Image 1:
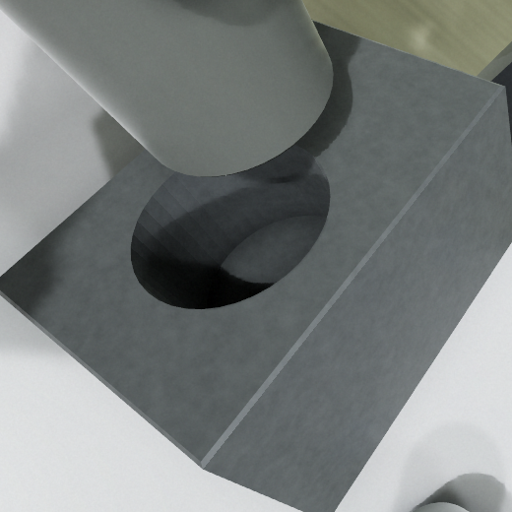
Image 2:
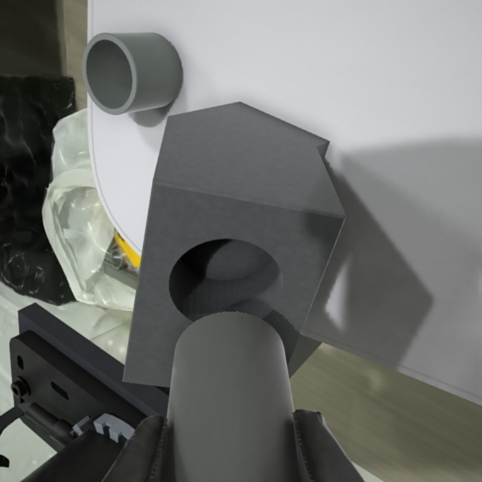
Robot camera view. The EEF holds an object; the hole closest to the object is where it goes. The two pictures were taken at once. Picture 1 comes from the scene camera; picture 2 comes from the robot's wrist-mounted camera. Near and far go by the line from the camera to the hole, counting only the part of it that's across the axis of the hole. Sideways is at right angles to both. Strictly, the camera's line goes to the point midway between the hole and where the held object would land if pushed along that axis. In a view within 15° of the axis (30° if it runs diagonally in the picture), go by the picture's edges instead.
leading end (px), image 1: [240, 96]
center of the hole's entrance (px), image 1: [231, 215]
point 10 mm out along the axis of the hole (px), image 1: [194, 170]
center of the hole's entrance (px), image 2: [226, 286]
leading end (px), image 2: [229, 355]
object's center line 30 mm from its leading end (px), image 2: [232, 463]
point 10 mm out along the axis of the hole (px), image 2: [226, 313]
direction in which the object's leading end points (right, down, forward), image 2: [-0.03, -0.47, 0.88]
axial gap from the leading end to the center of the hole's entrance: 11.0 mm
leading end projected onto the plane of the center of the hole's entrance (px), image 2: [228, 323]
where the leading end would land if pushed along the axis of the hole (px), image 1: [272, 150]
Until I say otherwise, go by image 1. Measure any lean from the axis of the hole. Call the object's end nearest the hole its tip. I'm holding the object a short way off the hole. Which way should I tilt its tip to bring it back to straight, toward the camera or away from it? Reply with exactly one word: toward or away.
toward
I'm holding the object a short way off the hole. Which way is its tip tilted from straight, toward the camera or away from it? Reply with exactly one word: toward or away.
away
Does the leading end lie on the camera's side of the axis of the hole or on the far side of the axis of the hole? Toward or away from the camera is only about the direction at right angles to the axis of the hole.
far side
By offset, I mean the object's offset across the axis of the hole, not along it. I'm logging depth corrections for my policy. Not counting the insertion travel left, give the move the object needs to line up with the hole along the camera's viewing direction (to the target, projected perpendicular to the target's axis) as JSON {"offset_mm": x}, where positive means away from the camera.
{"offset_mm": -6.8}
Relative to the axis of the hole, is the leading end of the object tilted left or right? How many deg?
right, 4°
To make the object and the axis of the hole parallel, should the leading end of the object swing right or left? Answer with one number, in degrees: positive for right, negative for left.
-4
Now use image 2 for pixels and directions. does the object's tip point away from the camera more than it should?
yes
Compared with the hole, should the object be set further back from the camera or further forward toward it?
Further forward
